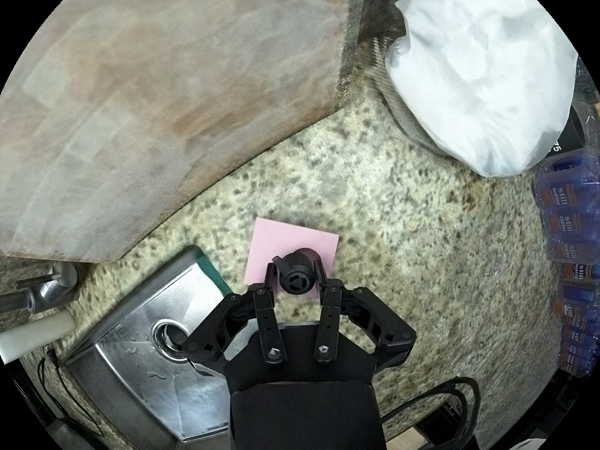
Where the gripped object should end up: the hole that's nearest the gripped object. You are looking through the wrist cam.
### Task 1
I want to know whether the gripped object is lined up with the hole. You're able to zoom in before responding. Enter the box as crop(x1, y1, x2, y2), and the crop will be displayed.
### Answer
crop(240, 210, 340, 310)
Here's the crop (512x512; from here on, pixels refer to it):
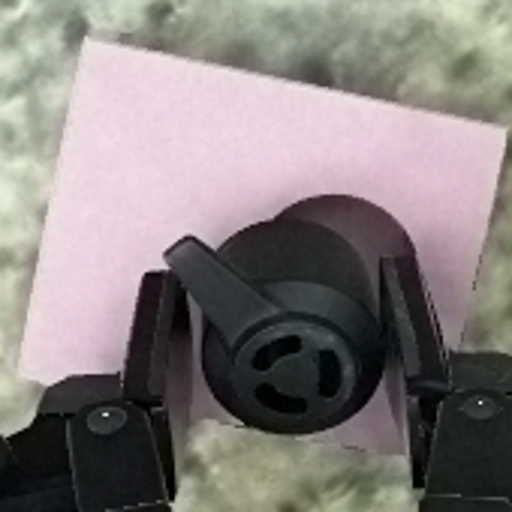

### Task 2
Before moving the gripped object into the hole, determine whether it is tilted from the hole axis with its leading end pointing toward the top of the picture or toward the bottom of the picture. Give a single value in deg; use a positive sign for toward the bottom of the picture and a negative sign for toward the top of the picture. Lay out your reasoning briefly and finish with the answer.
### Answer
Leading end at [286, 293]
30 mm back along its center line: [298, 371]
If it were straight, that would be at [293, 326]
The difference has a component of 46.3 px toward the bottom of the picture
At about 6.04 px/mm, that's 46.3 / 6.04 = 7.7 mm
Its back end leans asin(7.7 / 30) = 15° that way, so its leading end points toward the top of the picture
Answer: -15

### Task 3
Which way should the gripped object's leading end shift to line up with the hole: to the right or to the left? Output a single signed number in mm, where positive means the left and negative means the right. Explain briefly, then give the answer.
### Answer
Leading end at [286, 293], hole at [335, 275]
Gap along the axis ≈ 5.7 mm
Pushed straight in, it lands at [285, 288]
Its miss has a component of 49.9 px to the left
Scale that way ≈ 5.29 px/mm
Offset = 49.9 / 5.29 = 9.4 mm
Answer: -9.4

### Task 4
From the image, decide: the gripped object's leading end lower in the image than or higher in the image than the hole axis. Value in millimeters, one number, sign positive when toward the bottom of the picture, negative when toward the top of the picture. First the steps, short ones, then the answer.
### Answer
Leading end at [286, 293], hole at [335, 275]
Gap along the axis ≈ 5.7 mm
Pushed straight in, it lands at [285, 288]
Its miss has a component of 12.1 px toward the bottom of the picture
Scale that way ≈ 5.17 px/mm
Offset = 12.1 / 5.17 = 2.3 mm
Answer: 2.3
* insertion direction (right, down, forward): [-0.05, 0.01, 1.00]
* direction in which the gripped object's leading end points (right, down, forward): [-0.08, -0.25, 0.97]
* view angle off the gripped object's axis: 25°
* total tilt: 15°
